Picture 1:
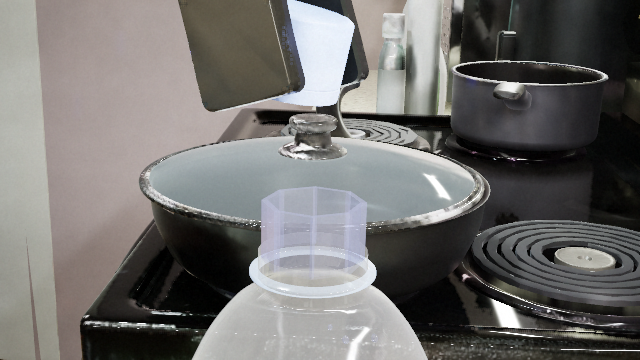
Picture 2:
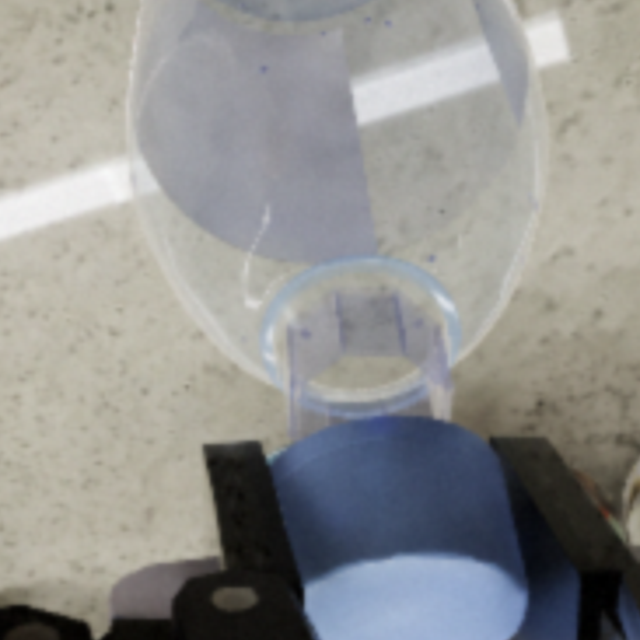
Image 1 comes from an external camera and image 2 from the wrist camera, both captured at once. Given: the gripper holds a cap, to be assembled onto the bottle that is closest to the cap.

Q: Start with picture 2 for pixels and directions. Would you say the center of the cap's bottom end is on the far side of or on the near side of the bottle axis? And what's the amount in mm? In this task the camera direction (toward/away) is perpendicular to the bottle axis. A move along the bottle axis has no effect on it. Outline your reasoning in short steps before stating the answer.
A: Picture 2: leading end at [378, 489], bottle at [369, 412]
Picture 1: leading end at [273, 85], bottle at [314, 201]
Let g be the gap along the axis, d the offset away from picture 2's camera, and s the offset to the right in picture 2
s ≈ -0.1 mm
In picture 2 it looks 9.5 mm out along the axis: 0.64 g + 0.77 d = 9.5
In picture 1 it looks 26.3 mm out along the axis: 0.95 g - 0.07 d + 0.29 s = 26.3
Solving: g = 27.0 mm, d = -10.1 mm
Final answer: near side, 10.1 mm
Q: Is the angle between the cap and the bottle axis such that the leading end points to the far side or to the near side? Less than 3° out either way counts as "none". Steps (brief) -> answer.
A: If it were straight, the cap would be seen about 43° from end-on
It's seen about 56° from end-on
Its tail end leans 56 - 43 = 13° to the far side, so its leading end points to the near side
Final answer: near side
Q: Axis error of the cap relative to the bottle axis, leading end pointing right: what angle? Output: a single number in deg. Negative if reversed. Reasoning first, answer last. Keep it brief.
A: Leading end at [378, 489]
10 mm back along its center line: [390, 559]
If it were straight, that would be at [386, 548]
The difference has a component of 2.1 px right
At about 8.6 px/mm, that's 2.1 / 8.6 = 0.2 mm
Its tail end leans asin(0.2 / 10) = 1° that way, so its leading end points left
Final answer: -1
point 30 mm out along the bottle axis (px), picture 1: [316, 74]
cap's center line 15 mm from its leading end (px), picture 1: [288, 21]
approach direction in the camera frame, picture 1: [-0.02, 0.96, 0.28]
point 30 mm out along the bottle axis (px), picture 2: [389, 565]
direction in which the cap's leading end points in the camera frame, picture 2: [-0.03, -0.74, 0.67]
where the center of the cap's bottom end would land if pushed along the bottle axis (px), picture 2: [361, 357]
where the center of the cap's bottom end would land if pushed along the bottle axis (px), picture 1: [272, 197]
